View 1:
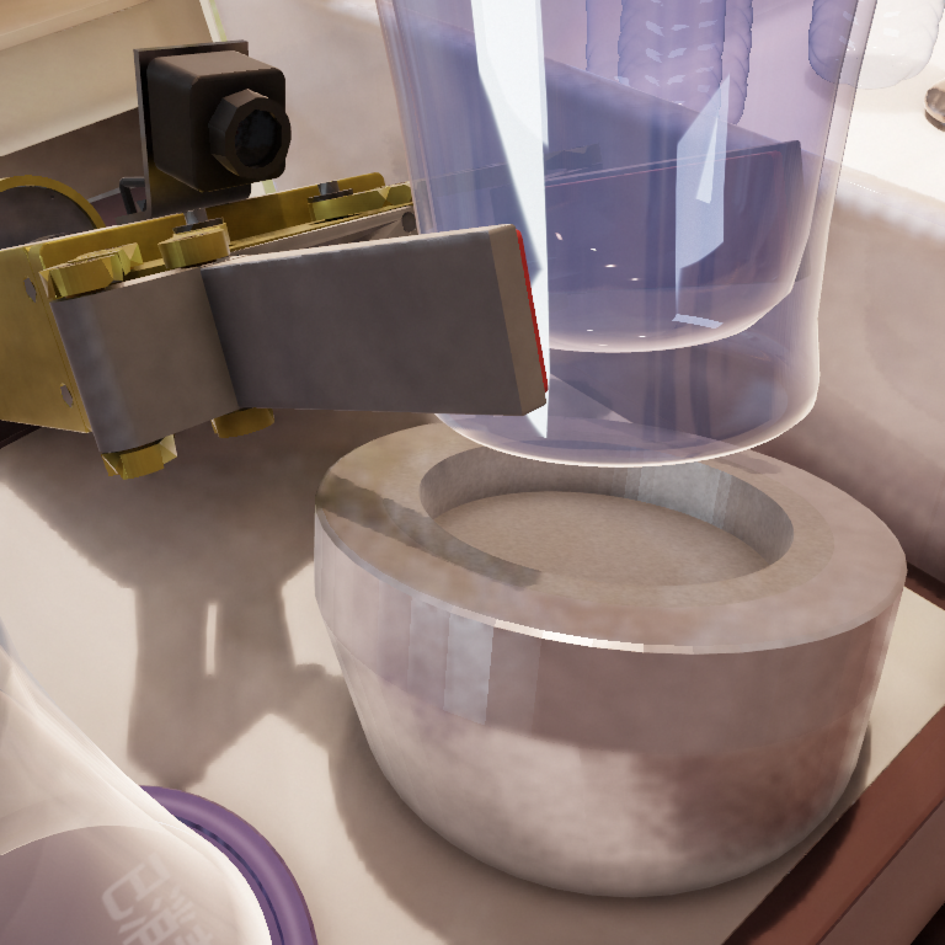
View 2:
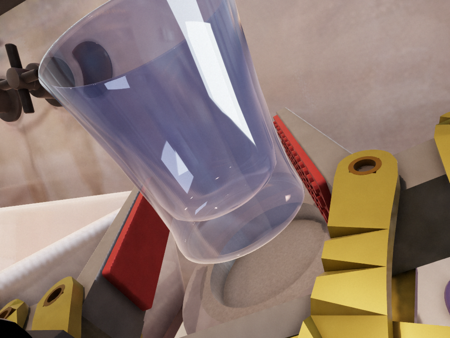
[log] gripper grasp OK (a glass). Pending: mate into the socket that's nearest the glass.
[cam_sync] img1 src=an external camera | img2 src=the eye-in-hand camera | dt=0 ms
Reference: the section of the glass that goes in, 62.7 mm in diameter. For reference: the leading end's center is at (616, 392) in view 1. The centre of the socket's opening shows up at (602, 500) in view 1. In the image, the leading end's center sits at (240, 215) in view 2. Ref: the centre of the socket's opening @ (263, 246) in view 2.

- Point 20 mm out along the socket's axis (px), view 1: (617, 388)
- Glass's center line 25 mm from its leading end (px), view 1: (617, 240)
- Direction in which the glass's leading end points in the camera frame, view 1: [0.06, 0.90, 0.43]
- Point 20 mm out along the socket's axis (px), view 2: (239, 215)
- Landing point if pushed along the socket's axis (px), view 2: (264, 245)
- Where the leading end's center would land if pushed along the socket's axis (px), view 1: (603, 501)
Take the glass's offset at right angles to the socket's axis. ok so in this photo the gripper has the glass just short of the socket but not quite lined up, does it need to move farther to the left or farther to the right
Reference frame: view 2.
farther to the left
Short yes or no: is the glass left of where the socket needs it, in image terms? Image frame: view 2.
No
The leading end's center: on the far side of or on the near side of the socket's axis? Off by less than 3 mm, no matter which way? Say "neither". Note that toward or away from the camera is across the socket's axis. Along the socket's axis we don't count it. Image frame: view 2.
neither
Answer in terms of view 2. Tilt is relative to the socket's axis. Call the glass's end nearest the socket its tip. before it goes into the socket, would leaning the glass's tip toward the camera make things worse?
no
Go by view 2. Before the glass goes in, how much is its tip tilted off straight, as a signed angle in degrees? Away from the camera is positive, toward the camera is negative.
+5°
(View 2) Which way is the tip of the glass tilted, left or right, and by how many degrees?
Left, 7 degrees
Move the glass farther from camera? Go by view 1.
Yes
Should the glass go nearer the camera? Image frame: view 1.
No
